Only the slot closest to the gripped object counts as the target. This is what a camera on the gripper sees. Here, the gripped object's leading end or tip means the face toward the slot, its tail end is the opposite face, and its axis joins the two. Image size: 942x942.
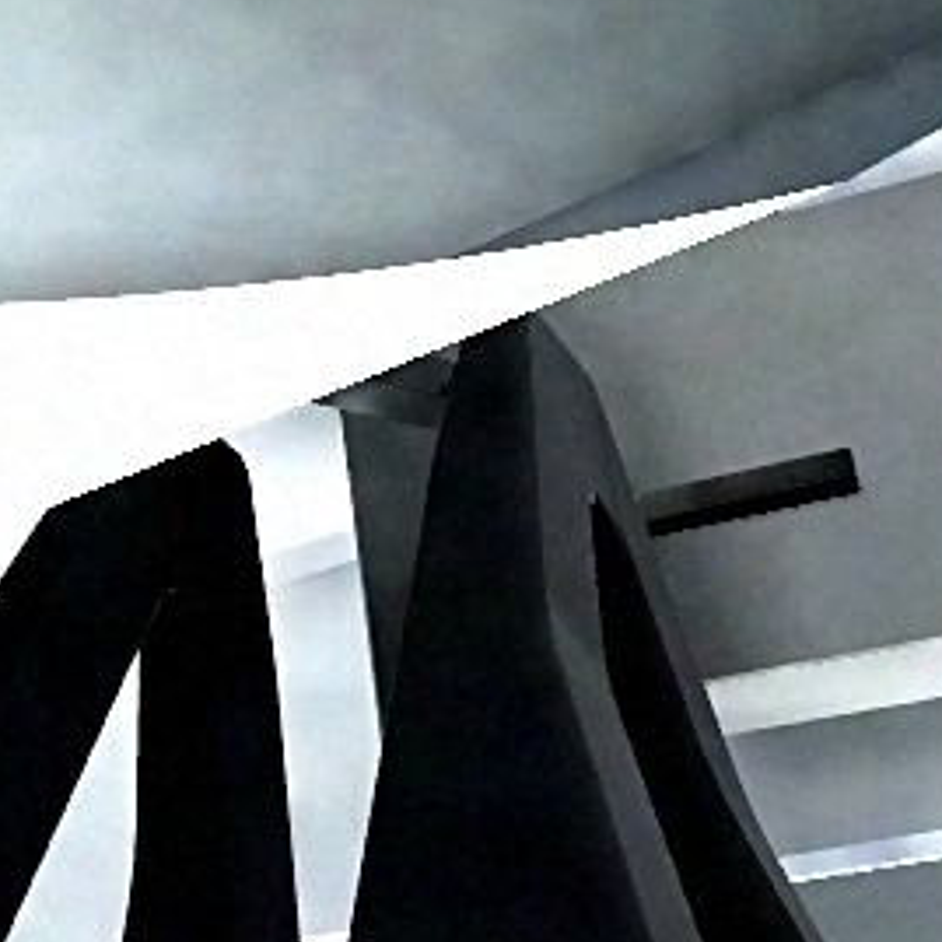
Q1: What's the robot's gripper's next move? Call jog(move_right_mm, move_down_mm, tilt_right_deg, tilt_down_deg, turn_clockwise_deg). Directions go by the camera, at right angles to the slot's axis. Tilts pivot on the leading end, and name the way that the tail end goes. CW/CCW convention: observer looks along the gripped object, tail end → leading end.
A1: jog(19.7, 8.1, 3, 2, -26)
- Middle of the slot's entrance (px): (666, 511)
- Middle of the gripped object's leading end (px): (370, 399)
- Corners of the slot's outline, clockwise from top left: (486, 528), (850, 446), (861, 492), (493, 571)
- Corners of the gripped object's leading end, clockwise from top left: (227, 352), (539, 417), (529, 451), (218, 382)
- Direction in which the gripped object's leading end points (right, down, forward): [0.45, 0.32, 0.84]
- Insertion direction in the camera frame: [0.39, 0.30, 0.87]
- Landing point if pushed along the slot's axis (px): (425, 433)
